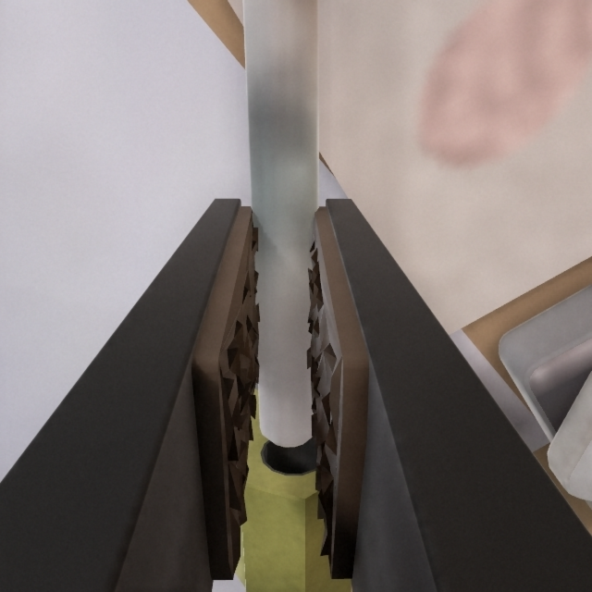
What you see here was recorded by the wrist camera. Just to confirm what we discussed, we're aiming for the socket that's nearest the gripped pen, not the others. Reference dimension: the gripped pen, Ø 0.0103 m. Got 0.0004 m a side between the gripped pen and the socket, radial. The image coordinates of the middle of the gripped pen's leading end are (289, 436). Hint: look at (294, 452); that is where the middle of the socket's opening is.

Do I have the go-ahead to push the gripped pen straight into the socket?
No. Swing the gripped pen's rear end 4° to the near side, pivoting on its leading end. Shift the gripped pen 1 mm right. Then guide it straight in.
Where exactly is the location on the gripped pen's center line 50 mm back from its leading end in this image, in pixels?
(283, 136)
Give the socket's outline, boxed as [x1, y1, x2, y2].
[263, 433, 324, 473]
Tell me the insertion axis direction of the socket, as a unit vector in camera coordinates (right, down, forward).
[0.01, 0.93, 0.37]
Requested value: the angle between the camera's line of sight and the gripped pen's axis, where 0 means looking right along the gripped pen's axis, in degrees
57°
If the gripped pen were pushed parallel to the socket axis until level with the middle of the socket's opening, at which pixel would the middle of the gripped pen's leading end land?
(289, 453)
